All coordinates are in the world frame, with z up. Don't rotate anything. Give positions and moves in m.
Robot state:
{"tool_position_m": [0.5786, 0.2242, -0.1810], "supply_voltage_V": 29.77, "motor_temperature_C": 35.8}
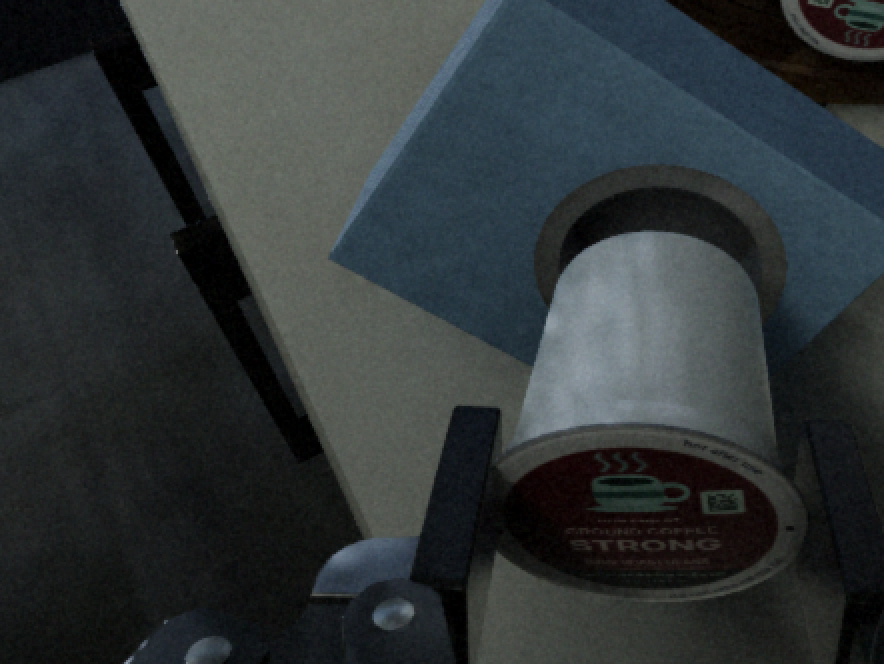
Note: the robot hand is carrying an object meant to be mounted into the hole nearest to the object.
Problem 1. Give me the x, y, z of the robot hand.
[0.5786, 0.2242, -0.1810]

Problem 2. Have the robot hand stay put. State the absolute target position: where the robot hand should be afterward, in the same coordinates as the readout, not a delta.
[0.5786, 0.2242, -0.1810]

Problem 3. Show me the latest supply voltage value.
29.77 V
